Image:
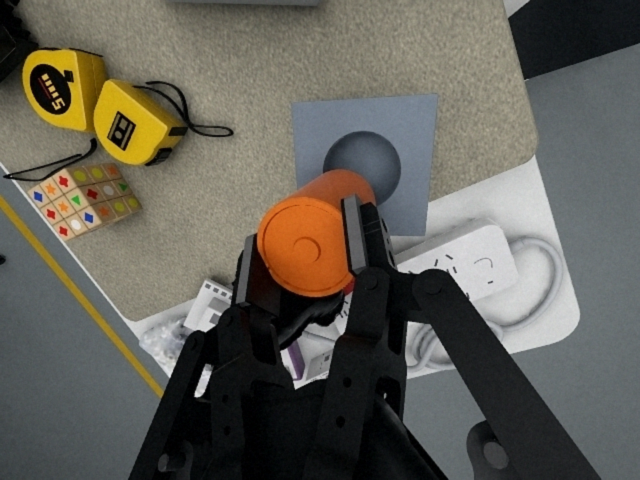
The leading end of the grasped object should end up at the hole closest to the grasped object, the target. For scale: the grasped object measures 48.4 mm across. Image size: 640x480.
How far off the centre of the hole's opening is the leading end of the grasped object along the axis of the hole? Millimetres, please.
Hard to tell from nearly end-on: roughly 0 to 19 mm. A side view would help.
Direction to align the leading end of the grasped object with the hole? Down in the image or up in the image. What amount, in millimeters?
21.5 mm up
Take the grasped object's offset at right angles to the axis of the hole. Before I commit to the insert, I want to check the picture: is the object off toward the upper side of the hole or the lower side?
It's off toward the lower side in the picture.
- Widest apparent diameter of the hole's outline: 79 px
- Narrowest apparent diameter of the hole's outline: 76 px
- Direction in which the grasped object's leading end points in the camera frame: [0.25, -0.37, 0.89]
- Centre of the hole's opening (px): (360, 172)
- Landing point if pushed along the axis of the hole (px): (341, 202)
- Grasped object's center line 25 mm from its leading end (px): (332, 214)
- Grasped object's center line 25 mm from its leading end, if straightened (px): (336, 214)
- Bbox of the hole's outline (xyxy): [323, 131, 400, 209]
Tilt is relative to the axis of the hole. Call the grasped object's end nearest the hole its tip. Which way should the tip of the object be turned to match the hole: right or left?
Left
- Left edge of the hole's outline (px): (322, 171)
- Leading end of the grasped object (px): (340, 204)
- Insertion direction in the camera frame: [0.16, -0.35, 0.92]
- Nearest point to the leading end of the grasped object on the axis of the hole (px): (360, 173)
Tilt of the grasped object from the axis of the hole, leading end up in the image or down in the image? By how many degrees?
1.3° up
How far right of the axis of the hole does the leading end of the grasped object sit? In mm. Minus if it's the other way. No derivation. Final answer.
-12.9
